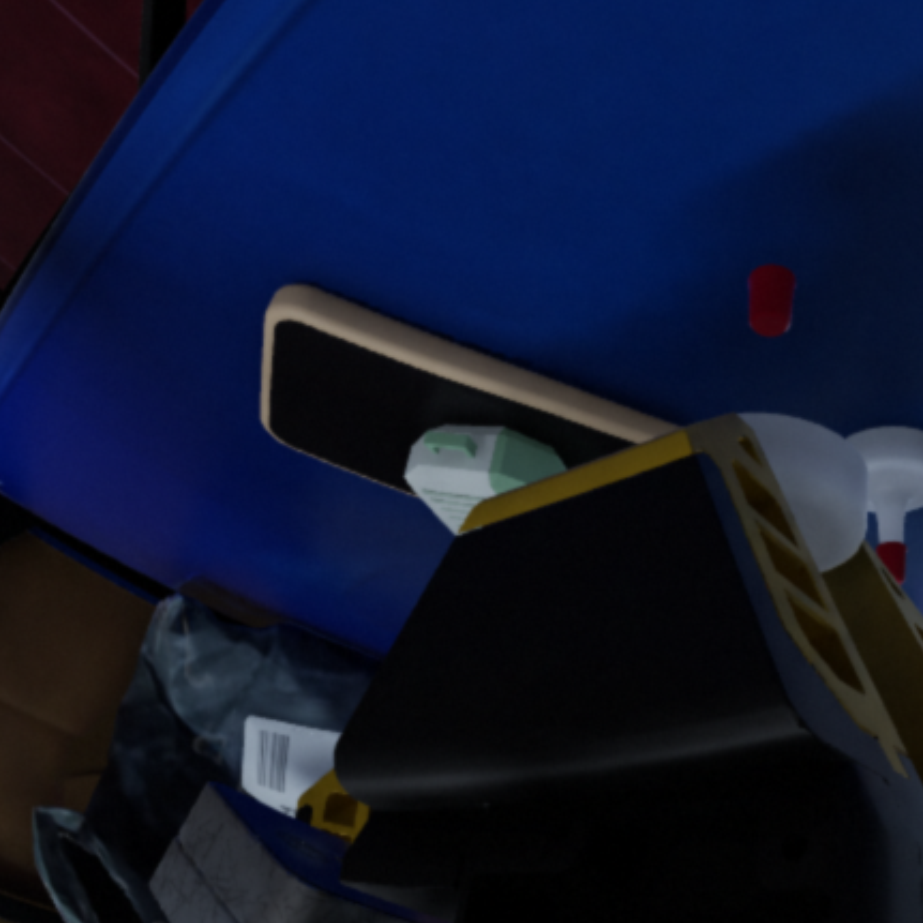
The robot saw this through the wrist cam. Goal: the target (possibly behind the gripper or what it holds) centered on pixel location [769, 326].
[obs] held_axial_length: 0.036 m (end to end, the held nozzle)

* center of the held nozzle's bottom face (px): (767, 473)
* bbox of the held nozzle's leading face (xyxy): [667, 412, 868, 526]
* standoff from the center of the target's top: 2.51 cm
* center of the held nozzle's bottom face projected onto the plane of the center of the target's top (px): (774, 348)

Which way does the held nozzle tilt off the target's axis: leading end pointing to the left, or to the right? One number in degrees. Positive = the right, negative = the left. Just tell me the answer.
3

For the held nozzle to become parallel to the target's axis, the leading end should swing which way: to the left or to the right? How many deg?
3° left

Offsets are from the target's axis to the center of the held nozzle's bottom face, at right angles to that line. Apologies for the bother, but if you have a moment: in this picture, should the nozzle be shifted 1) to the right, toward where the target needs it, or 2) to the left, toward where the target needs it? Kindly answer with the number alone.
2

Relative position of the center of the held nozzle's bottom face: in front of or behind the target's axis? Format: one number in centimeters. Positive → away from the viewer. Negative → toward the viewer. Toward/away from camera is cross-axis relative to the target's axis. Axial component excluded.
0.62

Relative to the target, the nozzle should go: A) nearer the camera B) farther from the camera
A

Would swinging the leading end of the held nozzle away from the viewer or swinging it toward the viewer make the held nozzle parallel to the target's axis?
toward
